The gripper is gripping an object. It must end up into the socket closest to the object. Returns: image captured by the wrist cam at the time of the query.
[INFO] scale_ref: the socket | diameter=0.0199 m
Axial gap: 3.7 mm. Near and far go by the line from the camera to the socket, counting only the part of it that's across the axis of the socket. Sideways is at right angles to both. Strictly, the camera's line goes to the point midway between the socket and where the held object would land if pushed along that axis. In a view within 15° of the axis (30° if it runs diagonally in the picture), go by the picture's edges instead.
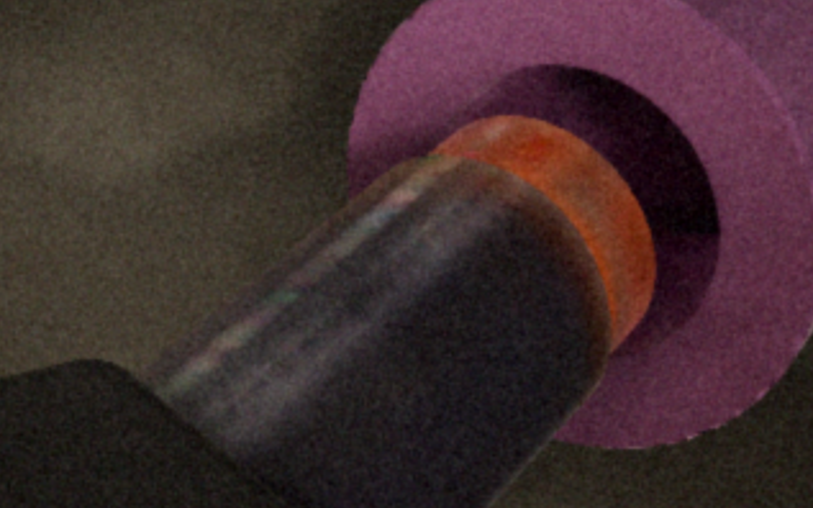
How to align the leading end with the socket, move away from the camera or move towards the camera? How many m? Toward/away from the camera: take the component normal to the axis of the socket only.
Towards, 0.0004 m
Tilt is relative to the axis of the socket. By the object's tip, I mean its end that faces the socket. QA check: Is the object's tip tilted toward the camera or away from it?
The tip is tilted 9° toward the camera.
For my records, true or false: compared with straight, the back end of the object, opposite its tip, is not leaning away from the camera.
False
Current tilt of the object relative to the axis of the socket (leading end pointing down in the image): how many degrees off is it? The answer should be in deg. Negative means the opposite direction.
0
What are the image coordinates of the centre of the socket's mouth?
x=570, y=213
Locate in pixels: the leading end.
x=540, y=232
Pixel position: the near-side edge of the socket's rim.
x=671, y=118
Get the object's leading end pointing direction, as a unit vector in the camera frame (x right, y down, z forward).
[0.54, -0.32, 0.78]
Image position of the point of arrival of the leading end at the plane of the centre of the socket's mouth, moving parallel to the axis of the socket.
x=562, y=211
